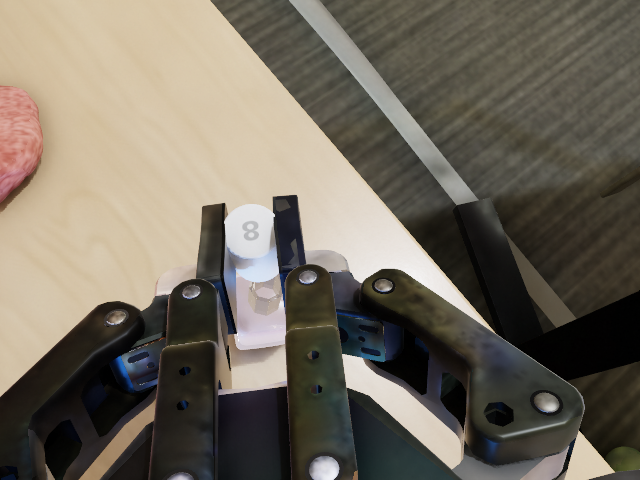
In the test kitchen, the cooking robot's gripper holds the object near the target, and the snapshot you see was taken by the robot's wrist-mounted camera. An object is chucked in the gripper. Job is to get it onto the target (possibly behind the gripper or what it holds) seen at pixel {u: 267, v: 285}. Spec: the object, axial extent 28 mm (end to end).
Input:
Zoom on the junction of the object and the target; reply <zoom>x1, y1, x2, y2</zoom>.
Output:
<zoom>180, 220, 310, 350</zoom>
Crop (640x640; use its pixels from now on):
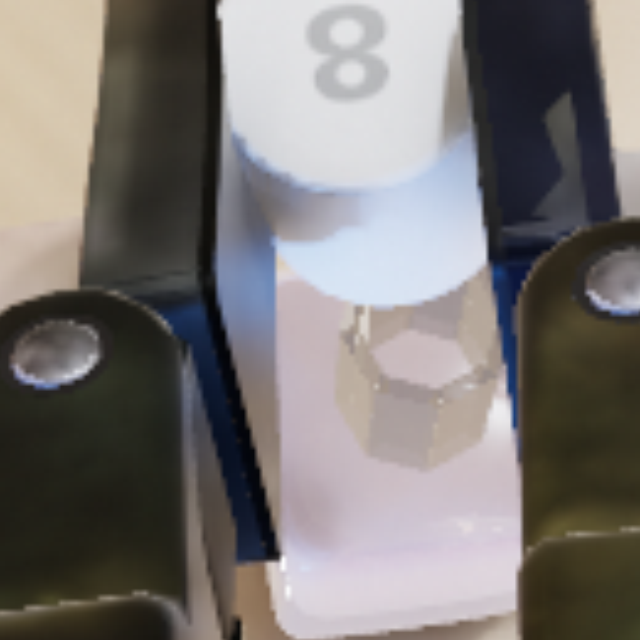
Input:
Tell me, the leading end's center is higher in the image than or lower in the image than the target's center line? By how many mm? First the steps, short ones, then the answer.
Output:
Leading end at (388, 178), target at (429, 321)
Gap along the axis ≈ 29.6 mm
Pushed straight on, it lands at (378, 289)
Its miss has a component of 30.6 px toward the top of the picture
Scale that way ≈ 12.73 px/mm
Offset = 30.6 / 12.73 = 2.4 mm
Answer: 2.4 mm higher
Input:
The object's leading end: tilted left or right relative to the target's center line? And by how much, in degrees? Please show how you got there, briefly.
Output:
Leading end at (388, 178)
20 mm back along its center line: (360, 90)
If it were straight, that would be at (397, 86)
The difference has a component of 36.7 px left
At about 16.33 px/mm, that's 36.7 / 16.33 = 2.2 mm
Its back end leans asin(2.2 / 20) = 6° that way, so its leading end points right
Answer: 6° right
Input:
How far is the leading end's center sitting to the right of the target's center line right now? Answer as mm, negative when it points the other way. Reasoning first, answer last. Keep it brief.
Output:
Leading end at (388, 178), target at (429, 321)
Gap along the axis ≈ 29.6 mm
Pushed straight on, it lands at (378, 289)
Its miss has a component of 51.4 px left
Scale that way ≈ 13.15 px/mm
Offset = 51.4 / 13.15 = 3.9 mm
Answer: -3.9
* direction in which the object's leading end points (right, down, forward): [0.00, 0.29, 0.96]
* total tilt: 7°
